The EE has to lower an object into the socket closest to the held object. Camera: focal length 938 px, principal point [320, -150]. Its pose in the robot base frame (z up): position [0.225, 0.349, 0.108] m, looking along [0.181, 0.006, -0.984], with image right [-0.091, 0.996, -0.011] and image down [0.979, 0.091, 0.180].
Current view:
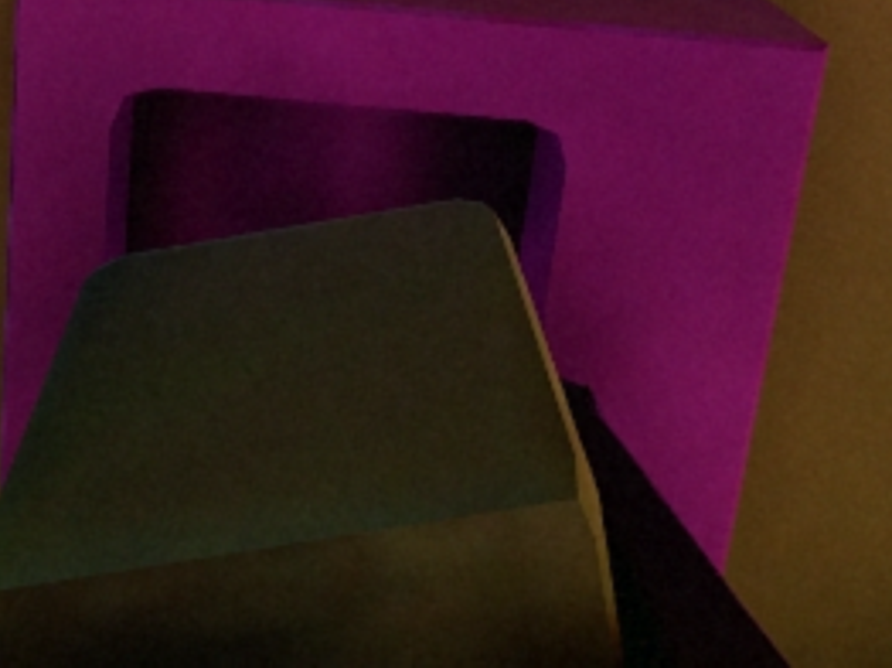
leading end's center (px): [324, 394]
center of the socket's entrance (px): [322, 310]
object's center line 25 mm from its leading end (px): [326, 651]
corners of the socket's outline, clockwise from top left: [112, 83], [573, 124], [513, 518], [91, 480]
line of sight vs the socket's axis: 37°
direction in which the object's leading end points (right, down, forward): [0.00, -0.17, 0.98]
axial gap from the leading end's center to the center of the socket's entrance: 3.5 mm
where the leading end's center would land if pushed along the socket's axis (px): [324, 368]
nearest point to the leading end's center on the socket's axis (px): [321, 334]
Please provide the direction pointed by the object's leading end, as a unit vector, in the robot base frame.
[0.01, -0.01, -1.00]
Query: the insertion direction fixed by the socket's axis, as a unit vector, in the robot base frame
[0.00, 0.00, -1.00]
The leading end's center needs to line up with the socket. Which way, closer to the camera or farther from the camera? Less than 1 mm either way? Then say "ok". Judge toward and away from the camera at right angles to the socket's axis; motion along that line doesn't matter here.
closer
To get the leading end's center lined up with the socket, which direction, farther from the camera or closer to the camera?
closer
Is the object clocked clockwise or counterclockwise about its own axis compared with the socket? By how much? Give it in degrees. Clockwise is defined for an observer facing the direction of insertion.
counterclockwise, 16°
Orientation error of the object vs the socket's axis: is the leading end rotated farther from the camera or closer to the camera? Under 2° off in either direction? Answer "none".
none
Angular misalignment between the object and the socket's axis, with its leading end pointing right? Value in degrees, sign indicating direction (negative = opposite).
-1
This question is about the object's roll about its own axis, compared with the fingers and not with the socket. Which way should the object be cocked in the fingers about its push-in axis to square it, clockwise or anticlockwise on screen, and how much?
clockwise, 9°
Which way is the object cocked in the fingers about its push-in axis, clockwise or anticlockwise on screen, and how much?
anticlockwise, 9°
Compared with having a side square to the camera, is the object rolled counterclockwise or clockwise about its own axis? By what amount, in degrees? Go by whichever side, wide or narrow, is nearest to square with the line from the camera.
counterclockwise, 10°
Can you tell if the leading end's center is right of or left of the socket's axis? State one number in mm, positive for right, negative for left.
0.3
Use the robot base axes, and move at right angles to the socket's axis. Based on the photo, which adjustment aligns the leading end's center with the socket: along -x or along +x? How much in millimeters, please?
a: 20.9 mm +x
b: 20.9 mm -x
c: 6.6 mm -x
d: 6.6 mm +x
c
